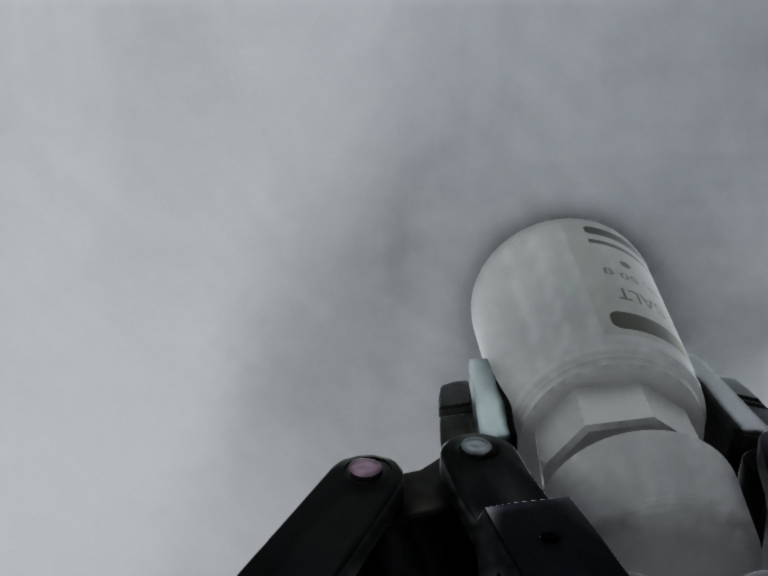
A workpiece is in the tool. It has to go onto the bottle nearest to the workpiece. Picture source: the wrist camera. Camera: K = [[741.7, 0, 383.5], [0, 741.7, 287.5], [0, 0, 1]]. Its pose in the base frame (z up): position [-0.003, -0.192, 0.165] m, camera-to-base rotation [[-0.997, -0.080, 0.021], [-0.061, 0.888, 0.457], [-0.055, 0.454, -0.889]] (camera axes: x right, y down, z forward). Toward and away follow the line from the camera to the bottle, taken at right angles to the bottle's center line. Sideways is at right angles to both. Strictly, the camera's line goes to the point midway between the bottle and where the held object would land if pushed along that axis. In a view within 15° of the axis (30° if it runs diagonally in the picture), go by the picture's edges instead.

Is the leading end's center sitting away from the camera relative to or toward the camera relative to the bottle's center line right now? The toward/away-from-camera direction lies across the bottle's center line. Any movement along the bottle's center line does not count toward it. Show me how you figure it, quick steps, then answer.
Leading end at [636, 514], bottle at [624, 483]
Gap along the axis ≈ 4.9 mm
Pushed straight on, it lands at [629, 493]
Its miss has a component of 10.9 px away from the camera
Scale that way ≈ 4.54 px/mm
Offset = 10.9 / 4.54 = 2.4 mm
So: Away
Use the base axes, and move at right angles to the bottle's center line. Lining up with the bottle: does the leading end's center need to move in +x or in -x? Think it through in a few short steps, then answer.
Move right ≈ -0.3 mm, along [-0.90, -0.44, 0.00]
Move away from the camera ≈ -2.4 mm, along [-0.44, 0.90, 0.00]
x: -0.3 × -0.9 + -2.4 × -0.44 = 1.3 mm
So: +x
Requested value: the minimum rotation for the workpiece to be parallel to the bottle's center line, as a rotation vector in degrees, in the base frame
[-1, 1, 0]
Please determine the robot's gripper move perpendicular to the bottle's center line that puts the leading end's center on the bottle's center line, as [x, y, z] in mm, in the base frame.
[1.3, -2.1, 0.0]
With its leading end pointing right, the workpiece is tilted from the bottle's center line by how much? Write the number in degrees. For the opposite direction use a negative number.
-2
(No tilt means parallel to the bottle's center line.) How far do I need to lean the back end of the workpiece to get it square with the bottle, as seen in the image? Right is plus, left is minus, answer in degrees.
-2°
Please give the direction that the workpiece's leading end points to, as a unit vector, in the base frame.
[0.02, 0.02, -1.00]
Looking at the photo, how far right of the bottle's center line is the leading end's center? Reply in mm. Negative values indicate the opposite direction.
0.3
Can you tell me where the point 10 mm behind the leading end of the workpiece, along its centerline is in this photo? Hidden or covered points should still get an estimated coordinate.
[654, 561]
